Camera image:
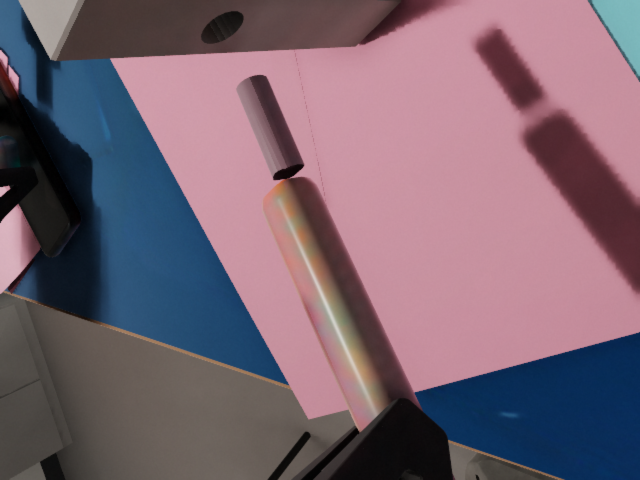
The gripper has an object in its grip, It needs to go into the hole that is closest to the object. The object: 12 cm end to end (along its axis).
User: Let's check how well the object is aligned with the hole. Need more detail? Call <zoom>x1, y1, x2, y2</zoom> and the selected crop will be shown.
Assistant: <zoom>110, 0, 370, 260</zoom>
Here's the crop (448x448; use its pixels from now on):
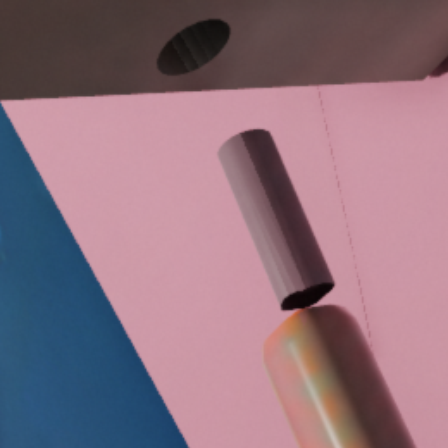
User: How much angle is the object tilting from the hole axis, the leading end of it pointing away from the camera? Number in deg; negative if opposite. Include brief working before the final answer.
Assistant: If it were straight, the object would be seen about 68° from end-on
It's seen about 61° from end-on
Its tail end leans 68 - 61 = 7° closer to the camera, so its leading end points farther from the camera
Answer: +7
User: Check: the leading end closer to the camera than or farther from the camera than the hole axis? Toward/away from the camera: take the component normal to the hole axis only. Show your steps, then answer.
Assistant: Leading end at (244, 145), hole at (193, 48)
Gap along the axis ≈ 13.5 mm
Pushed straight in, it lands at (201, 71)
Its miss has a component of 23.9 px farther from the camera
Scale that way ≈ 3.25 px/mm
Offset = 23.9 / 3.25 = 7.4 mm
Answer: farther
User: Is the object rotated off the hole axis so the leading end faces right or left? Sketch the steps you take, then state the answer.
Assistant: Leading end at (244, 145)
30 mm back along its center line: (322, 317)
If it were straight, that would be at (342, 314)
The difference has a component of 18.1 px left
At about 6.8 px/mm, that's 18.1 / 6.8 = 2.7 mm
Its tail end leans asin(2.7 / 30) = 5° that way, so its leading end points right
Answer: right
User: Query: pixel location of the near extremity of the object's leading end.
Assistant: (237, 132)
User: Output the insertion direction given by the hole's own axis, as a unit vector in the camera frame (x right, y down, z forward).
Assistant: [-0.50, -0.86, 0.09]
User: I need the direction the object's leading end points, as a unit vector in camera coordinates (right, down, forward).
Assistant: [-0.40, -0.89, 0.21]
